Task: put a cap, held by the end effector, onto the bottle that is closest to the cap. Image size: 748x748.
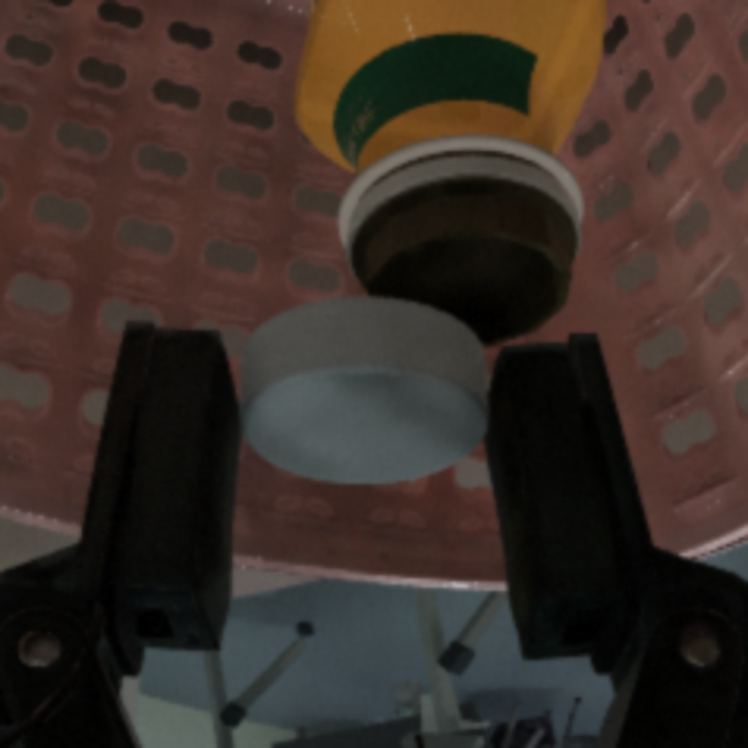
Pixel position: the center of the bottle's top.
(469, 296)
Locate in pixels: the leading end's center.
(363, 366)
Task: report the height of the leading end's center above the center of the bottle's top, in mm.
8.6 mm
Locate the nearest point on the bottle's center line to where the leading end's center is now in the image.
(473, 340)
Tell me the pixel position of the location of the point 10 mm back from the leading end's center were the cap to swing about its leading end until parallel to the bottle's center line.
(363, 420)
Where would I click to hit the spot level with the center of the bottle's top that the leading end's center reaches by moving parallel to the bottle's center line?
(362, 322)
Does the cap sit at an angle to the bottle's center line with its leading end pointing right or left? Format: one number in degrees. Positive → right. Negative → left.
-1
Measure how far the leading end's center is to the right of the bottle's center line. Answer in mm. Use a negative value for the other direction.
-17.5
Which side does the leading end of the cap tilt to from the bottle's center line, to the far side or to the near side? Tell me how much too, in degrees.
far side, 1 degree
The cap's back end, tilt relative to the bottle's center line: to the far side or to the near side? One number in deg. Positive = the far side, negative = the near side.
-1
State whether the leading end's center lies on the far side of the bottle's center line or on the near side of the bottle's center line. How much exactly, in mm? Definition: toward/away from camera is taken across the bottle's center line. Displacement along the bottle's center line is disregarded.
far side, 6.2 mm
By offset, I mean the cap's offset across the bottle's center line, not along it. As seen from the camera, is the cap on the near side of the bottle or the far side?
far
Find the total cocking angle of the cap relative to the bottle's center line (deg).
1 degree
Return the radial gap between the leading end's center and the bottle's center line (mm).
18.5 mm
